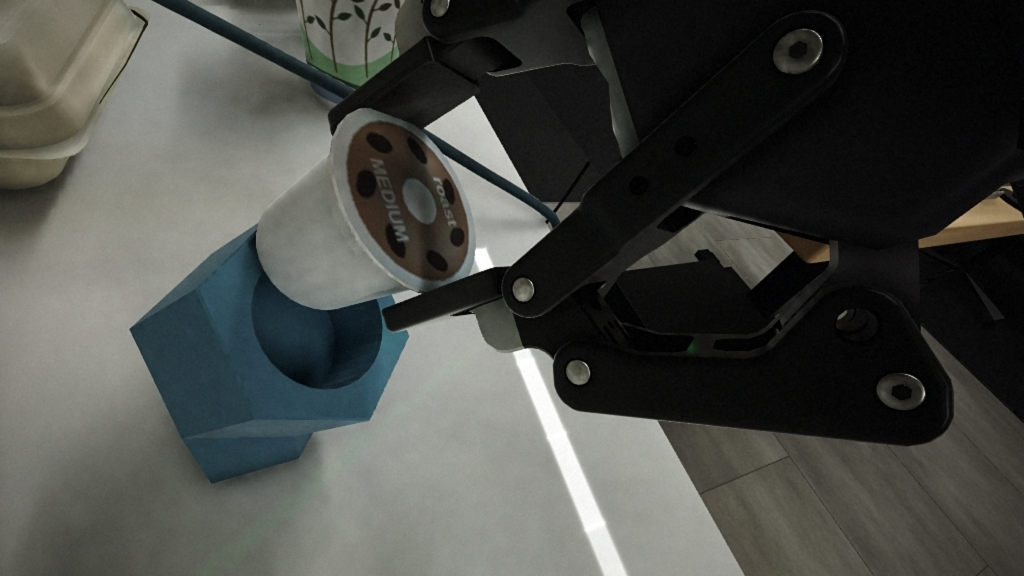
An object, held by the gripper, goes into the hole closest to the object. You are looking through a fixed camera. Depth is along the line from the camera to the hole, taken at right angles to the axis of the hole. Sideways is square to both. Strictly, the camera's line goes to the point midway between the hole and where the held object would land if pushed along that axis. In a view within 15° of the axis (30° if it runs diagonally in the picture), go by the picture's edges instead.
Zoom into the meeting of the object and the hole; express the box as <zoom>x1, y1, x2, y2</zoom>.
<zoom>160, 40, 570, 450</zoom>
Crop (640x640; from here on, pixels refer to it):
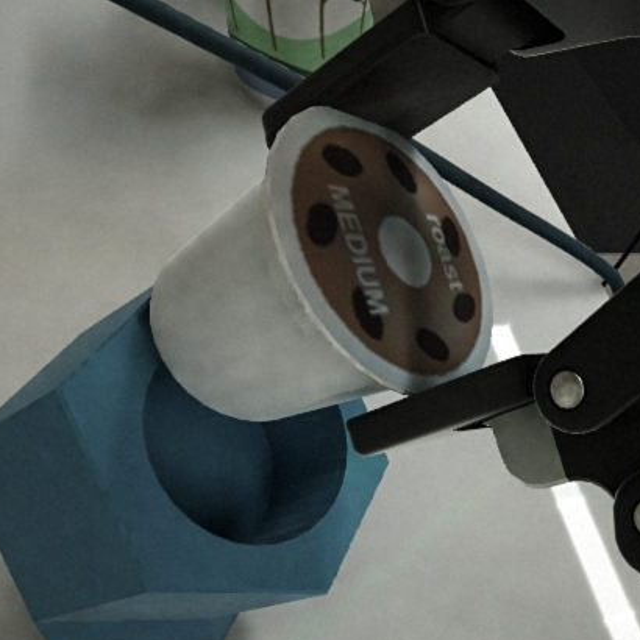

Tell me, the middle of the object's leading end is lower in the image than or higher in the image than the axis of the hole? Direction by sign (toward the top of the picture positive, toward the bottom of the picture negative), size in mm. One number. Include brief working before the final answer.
Leading end at (239, 334), hole at (258, 432)
Gap along the axis ≈ 2.6 mm
Pushed straight in, it lands at (232, 338)
Its miss has a component of 96.7 px toward the top of the picture
Scale that way ≈ 5.09 px/mm
Offset = 96.7 / 5.09 = 19.0 mm
Answer: 19.0

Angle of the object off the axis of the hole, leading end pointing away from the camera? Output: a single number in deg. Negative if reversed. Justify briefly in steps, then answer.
Leading end at (239, 334)
30 mm back along its center line: (343, 281)
If it were straight, that would be at (341, 279)
The difference has a component of 1.2 px further from the camera
At about 3.78 px/mm, that's 1.2 / 3.78 = 0.3 mm
Its rear end leans asin(0.3 / 30) = 1° that way, so its leading end points nearer to the camera
Answer: -1

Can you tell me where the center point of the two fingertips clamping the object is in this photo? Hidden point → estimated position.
(335, 289)

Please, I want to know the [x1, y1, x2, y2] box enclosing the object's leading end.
[145, 247, 315, 422]

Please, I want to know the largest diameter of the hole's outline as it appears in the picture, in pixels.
227 px

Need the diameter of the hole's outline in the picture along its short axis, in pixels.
194 px

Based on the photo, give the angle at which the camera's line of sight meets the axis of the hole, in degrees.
38 deg

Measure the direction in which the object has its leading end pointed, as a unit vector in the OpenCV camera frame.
[-0.83, 0.28, 0.47]

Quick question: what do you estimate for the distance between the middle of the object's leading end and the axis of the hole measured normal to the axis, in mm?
19.8 mm
